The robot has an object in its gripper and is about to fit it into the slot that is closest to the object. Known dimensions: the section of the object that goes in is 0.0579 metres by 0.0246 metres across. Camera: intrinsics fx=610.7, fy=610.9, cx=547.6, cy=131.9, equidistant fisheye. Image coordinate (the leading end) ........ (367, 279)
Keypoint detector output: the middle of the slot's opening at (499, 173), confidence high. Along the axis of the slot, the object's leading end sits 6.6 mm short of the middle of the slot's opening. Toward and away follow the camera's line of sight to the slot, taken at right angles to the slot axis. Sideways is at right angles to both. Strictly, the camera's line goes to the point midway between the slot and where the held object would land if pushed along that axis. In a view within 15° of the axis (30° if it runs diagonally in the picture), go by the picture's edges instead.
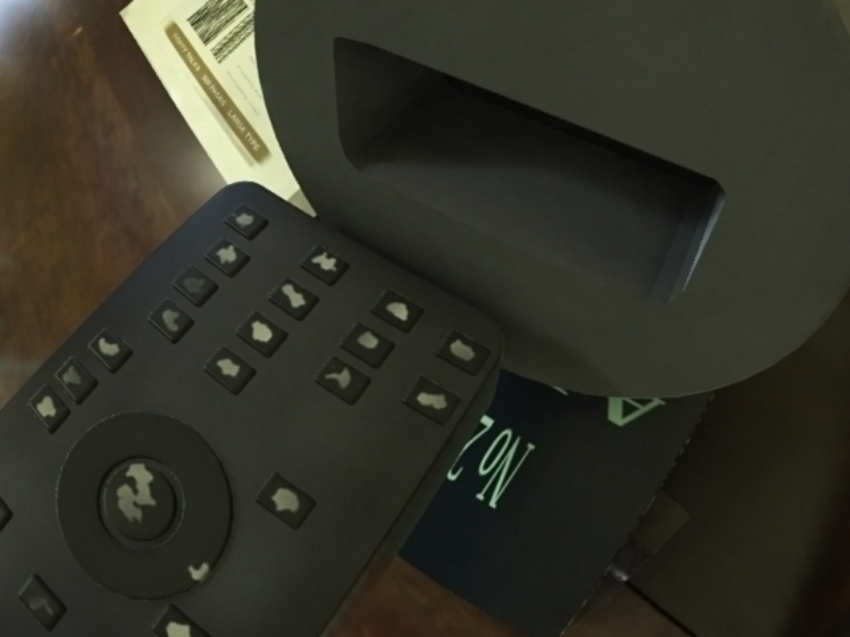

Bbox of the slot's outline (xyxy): [332, 29, 731, 315]
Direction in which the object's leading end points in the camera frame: [0.42, -0.56, 0.71]
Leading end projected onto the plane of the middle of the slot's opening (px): (389, 256)
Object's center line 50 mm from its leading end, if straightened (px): (175, 492)
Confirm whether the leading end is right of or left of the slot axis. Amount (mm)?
Left, 4 mm
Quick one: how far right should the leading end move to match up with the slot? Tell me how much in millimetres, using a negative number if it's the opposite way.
4
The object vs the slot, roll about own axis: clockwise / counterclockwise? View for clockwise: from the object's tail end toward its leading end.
Clockwise
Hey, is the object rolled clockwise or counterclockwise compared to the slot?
Clockwise
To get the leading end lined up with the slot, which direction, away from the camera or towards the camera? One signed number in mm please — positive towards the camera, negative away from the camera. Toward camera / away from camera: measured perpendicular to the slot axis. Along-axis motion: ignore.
36
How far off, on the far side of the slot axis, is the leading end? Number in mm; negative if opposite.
36
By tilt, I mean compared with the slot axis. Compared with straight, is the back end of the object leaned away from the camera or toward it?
Away from the camera
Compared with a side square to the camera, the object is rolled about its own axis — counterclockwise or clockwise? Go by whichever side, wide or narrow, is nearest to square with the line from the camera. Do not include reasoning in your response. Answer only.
Counterclockwise
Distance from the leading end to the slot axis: 37 mm
